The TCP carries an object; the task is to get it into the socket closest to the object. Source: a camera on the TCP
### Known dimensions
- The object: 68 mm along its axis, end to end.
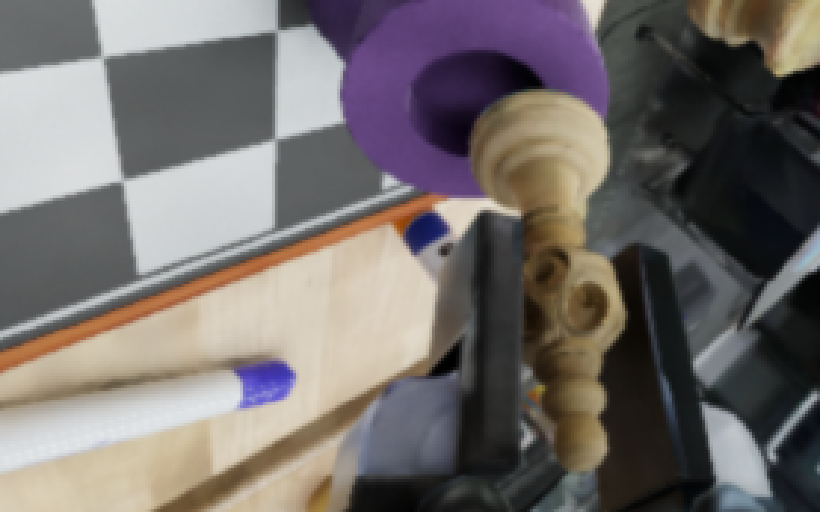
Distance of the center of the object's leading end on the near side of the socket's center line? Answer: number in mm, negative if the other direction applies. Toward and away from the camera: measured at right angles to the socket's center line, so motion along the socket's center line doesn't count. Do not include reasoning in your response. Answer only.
-1.9

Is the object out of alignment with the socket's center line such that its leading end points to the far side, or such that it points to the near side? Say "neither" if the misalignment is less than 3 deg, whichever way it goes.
neither
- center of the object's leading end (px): (538, 138)
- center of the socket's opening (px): (478, 107)
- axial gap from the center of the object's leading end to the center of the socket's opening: 10.2 mm
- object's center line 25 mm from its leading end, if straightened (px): (549, 226)
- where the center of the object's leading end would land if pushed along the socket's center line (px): (534, 109)
